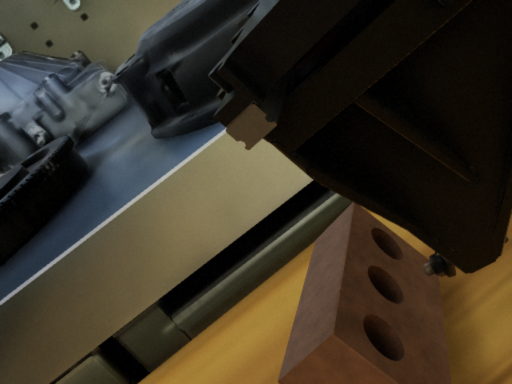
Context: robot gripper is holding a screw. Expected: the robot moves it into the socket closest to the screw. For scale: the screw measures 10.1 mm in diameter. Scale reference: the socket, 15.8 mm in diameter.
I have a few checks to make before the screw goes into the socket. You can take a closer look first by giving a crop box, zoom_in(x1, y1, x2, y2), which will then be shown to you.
zoom_in(302, 150, 512, 360)
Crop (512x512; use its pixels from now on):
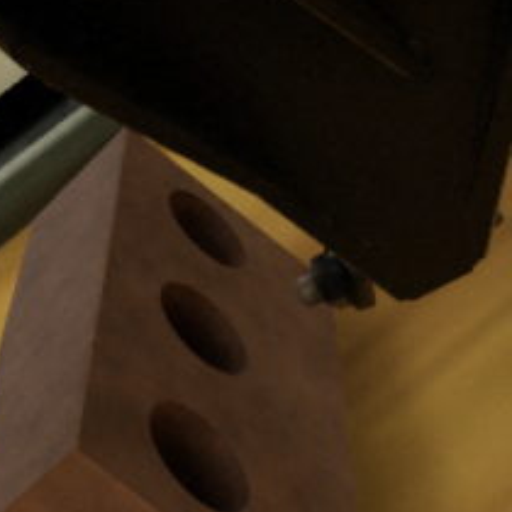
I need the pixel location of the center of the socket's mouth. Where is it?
[203, 327]
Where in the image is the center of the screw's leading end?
[302, 294]
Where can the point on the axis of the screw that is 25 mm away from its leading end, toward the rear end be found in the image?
[481, 215]
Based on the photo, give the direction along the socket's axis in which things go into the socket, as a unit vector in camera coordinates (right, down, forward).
[-0.57, 0.68, 0.47]
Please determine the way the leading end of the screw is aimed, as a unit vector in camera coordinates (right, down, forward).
[-0.72, 0.46, 0.51]
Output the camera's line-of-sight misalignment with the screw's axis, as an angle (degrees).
70.7 degrees
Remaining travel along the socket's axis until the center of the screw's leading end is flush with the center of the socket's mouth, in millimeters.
14 mm
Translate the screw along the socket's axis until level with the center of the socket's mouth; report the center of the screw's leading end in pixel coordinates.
[229, 356]
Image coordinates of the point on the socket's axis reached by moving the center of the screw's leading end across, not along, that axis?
[275, 264]
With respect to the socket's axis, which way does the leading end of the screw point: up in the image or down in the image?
up
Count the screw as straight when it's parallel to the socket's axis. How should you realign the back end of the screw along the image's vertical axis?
Tilt it up
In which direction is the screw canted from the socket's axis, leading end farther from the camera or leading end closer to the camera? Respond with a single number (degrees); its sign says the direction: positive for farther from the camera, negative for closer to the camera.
-1.3
